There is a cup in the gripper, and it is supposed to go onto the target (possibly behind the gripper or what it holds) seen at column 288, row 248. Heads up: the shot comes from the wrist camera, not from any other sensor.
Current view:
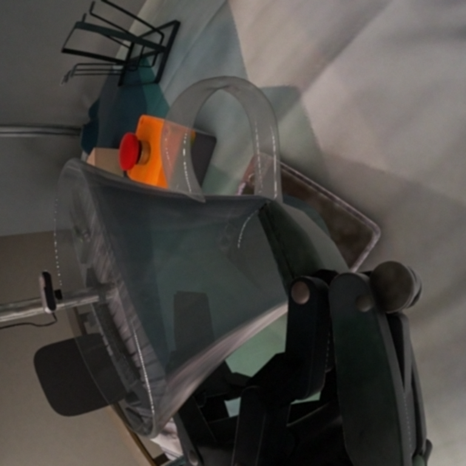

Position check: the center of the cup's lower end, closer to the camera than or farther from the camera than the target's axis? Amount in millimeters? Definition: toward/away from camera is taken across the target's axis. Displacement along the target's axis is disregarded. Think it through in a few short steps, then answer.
Leading end at (281, 248), target at (288, 248)
Gap along the axis ≈ 28.7 mm
Pushed straight on, it lands at (300, 243)
Its miss has a component of 13.2 px closer to the camera
Scale that way ≈ 1.12 px/mm
Offset = 13.2 / 1.12 = 11.8 mm
Final answer: 11.8 mm closer

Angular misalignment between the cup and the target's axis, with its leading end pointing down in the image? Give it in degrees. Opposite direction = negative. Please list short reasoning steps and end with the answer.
Leading end at (281, 248)
50 mm back along its center line: (233, 264)
If it were straight, that would be at (231, 263)
The difference has a component of 1.3 px down in the image
At about 2.0 px/mm, that's 1.3 / 2.0 = 0.6 mm
Its tail end leans asin(0.6 / 50) = 1° that way, so its leading end points up in the image
Final answer: -1
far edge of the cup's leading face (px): (242, 260)
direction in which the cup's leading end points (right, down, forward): [0.65, -0.10, 0.76]
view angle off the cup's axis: 30°
